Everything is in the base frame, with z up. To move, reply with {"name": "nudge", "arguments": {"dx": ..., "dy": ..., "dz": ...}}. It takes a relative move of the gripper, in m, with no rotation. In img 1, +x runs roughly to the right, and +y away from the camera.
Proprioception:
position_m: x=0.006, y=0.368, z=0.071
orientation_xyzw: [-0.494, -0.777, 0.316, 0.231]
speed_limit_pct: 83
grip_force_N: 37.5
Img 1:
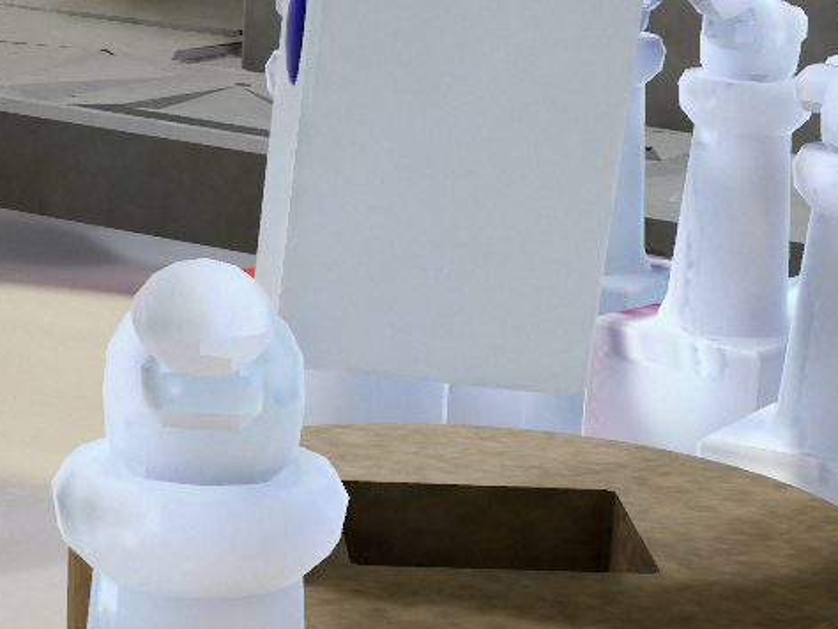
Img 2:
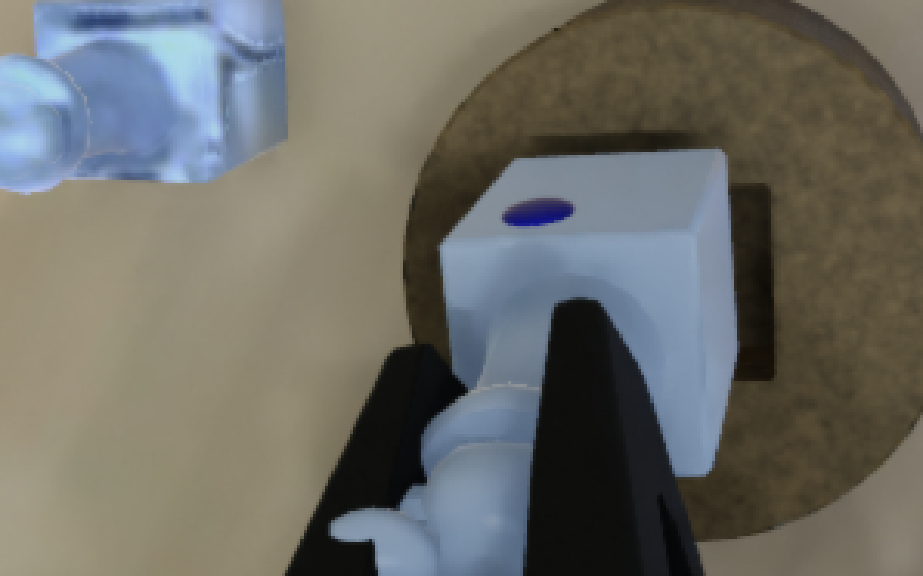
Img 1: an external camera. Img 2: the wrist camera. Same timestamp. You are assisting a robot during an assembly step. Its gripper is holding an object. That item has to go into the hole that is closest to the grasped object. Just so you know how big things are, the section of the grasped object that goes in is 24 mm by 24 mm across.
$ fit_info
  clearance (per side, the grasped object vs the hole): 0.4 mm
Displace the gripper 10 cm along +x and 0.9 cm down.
{"name": "nudge", "arguments": {"dx": 0.100, "dy": 0.000, "dz": -0.009}}
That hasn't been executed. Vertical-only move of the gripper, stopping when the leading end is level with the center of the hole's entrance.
{"name": "nudge", "arguments": {"dx": 0.000, "dy": 0.000, "dz": -0.016}}
